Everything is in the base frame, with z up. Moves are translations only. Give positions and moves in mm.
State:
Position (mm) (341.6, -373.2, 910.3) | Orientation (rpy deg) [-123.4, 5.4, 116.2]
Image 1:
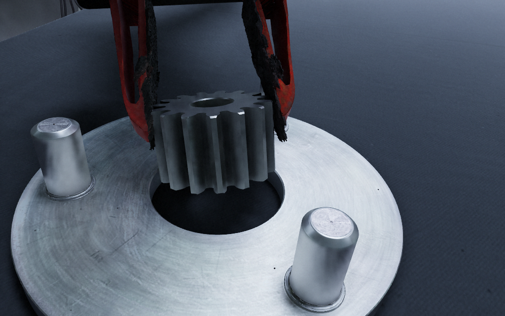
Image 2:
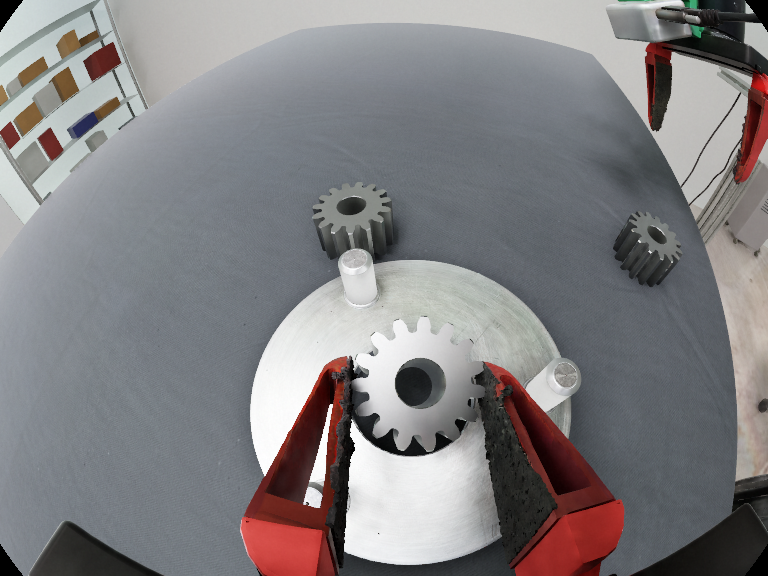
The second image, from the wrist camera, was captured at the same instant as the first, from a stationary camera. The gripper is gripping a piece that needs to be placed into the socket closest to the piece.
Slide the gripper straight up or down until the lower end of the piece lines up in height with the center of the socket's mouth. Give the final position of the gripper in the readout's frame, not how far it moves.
(341.6, -373.2, 902.6)
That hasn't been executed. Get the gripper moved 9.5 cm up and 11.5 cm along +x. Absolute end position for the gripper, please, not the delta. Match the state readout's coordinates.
(456.6, -373.2, 1005.3)
